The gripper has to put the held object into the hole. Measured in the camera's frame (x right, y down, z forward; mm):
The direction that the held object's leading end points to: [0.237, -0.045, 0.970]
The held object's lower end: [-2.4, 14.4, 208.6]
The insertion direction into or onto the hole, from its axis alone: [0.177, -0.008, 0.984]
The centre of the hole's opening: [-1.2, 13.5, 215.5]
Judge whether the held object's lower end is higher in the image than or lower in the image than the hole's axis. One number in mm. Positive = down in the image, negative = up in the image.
0.8

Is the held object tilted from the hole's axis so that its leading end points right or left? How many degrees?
Right, 4°

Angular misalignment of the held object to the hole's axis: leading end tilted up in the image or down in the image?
Up
